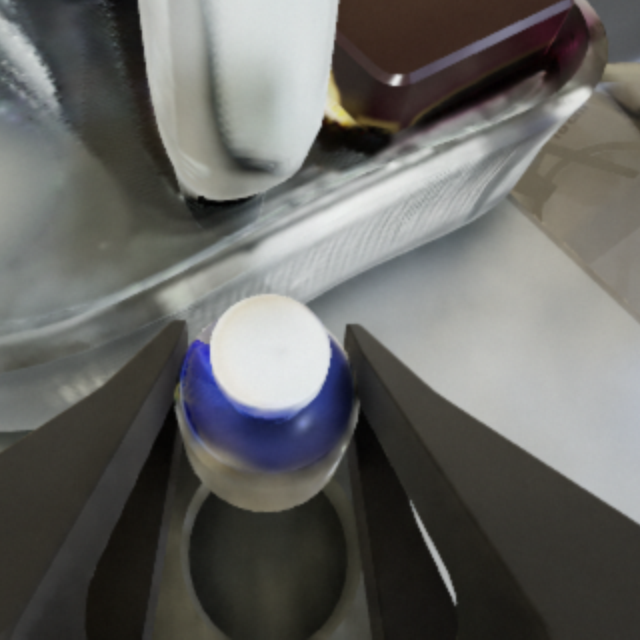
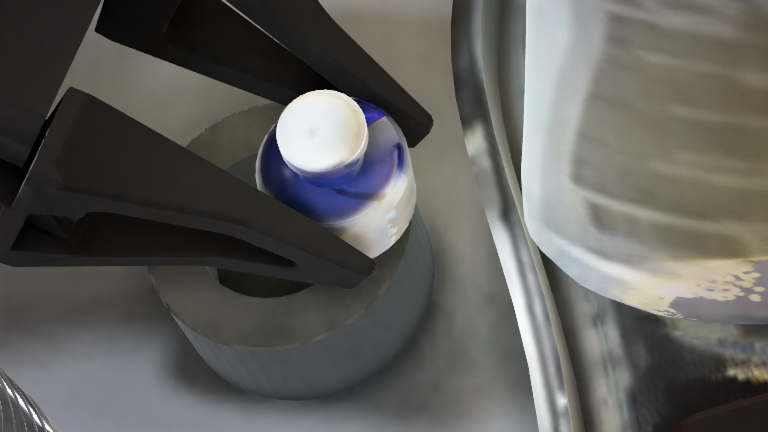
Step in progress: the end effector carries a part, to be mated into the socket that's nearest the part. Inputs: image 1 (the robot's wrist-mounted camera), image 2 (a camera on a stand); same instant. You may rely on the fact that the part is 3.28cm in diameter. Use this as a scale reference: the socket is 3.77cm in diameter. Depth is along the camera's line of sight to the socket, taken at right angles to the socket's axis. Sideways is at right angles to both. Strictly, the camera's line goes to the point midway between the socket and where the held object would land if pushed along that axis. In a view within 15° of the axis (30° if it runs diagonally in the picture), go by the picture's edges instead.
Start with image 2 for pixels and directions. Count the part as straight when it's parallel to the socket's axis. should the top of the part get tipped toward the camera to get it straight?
no

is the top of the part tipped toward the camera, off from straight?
yes

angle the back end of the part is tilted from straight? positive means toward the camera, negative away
+4°

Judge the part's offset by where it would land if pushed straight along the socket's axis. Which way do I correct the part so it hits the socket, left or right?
left

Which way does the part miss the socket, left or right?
right

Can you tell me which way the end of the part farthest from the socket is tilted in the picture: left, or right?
Right

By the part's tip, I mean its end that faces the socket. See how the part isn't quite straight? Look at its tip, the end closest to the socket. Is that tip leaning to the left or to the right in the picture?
Left

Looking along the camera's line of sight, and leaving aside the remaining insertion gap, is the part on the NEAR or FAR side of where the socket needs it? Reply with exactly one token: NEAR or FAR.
NEAR

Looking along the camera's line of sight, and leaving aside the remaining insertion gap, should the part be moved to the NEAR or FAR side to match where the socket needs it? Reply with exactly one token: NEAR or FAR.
FAR
